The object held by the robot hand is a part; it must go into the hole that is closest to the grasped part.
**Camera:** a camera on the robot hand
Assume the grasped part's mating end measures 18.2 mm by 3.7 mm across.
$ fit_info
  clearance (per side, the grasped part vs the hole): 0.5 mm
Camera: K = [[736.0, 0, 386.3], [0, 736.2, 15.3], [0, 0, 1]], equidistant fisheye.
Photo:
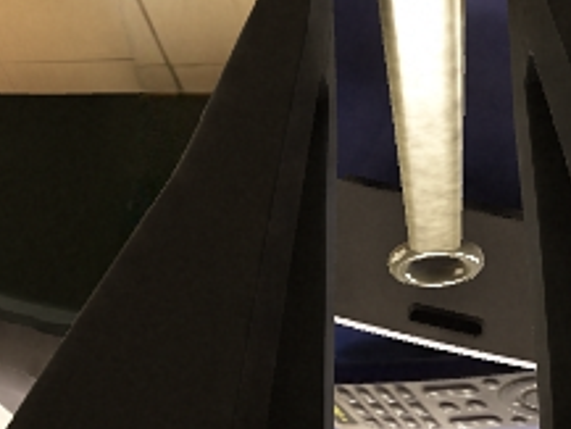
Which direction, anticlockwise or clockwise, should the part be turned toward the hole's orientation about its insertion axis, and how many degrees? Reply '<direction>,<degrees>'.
clockwise,16.6

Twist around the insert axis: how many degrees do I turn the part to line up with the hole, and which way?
16.6°, clockwise
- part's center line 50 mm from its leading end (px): (429, 143)
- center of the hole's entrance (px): (445, 319)

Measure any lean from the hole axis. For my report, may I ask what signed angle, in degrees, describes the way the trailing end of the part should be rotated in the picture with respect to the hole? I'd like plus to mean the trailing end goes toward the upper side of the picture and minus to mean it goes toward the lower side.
-14.4°

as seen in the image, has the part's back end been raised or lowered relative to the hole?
it's been raised.
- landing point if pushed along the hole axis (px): (437, 300)
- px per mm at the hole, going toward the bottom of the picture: 4.1
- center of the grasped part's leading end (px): (437, 280)

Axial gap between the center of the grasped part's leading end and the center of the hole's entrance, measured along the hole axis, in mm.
Can't tell exactly from nearly end-on: probably 27 to 46 mm. A look from the side would settle it.

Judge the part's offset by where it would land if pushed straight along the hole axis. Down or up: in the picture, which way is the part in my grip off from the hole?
up

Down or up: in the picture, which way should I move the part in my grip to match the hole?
down
